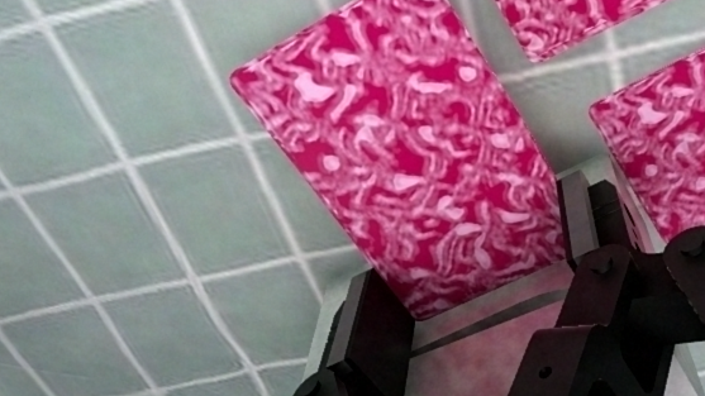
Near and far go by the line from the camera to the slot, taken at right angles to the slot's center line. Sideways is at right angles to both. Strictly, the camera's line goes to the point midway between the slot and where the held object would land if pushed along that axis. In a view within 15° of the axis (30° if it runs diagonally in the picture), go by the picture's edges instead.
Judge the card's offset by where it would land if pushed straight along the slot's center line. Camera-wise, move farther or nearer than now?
Nearer
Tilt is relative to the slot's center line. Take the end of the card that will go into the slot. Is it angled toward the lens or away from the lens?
Toward the lens
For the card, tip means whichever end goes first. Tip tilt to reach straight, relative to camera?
3.4° away from the camera.
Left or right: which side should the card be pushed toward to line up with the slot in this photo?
left
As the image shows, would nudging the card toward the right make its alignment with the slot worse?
Yes
